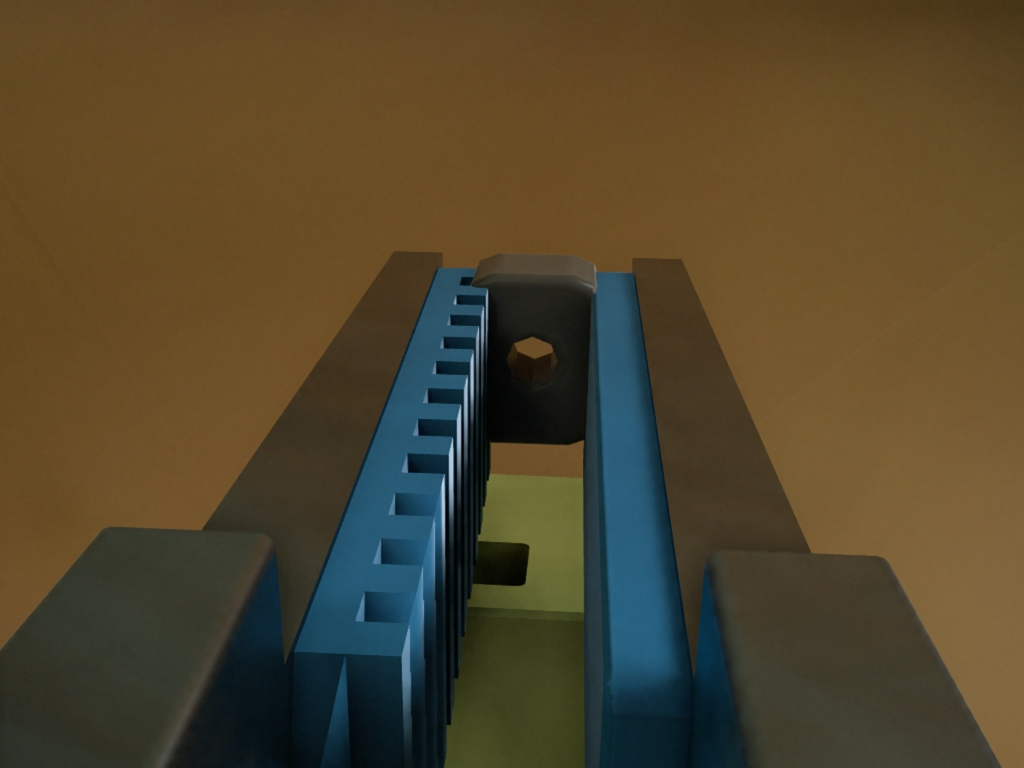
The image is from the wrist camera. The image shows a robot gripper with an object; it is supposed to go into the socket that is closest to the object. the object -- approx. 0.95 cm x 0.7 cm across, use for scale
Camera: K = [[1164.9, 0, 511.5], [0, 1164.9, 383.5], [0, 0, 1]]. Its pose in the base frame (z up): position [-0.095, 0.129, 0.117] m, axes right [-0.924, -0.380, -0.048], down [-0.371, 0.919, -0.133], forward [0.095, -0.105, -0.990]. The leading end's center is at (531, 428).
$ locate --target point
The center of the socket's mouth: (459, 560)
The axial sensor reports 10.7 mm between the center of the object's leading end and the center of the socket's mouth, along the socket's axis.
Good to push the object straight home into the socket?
No. Tilt the object's rear end 5.0° to the far side, pivoting on its leading end. Shift the object 5.2 mm left. Then slide it straight in.
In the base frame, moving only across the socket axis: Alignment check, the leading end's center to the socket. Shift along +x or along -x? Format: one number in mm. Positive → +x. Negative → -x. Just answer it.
4.8
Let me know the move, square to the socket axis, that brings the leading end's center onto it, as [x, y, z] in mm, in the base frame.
[4.8, 1.9, 0.5]
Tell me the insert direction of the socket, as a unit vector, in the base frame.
[-0.31, 0.87, -0.39]
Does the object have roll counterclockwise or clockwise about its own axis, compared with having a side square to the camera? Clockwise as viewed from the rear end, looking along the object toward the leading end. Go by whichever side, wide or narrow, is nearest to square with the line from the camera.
Clockwise
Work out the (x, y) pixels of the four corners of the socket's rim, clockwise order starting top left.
(399, 537), (530, 543), (525, 586), (382, 579)
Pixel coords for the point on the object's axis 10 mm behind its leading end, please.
(534, 298)
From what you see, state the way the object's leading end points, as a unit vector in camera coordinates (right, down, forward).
[-0.02, 0.94, 0.35]
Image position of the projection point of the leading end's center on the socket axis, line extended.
(461, 427)
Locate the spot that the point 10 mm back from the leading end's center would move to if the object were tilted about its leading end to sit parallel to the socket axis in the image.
(536, 295)
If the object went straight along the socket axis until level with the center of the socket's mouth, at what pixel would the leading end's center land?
(527, 561)
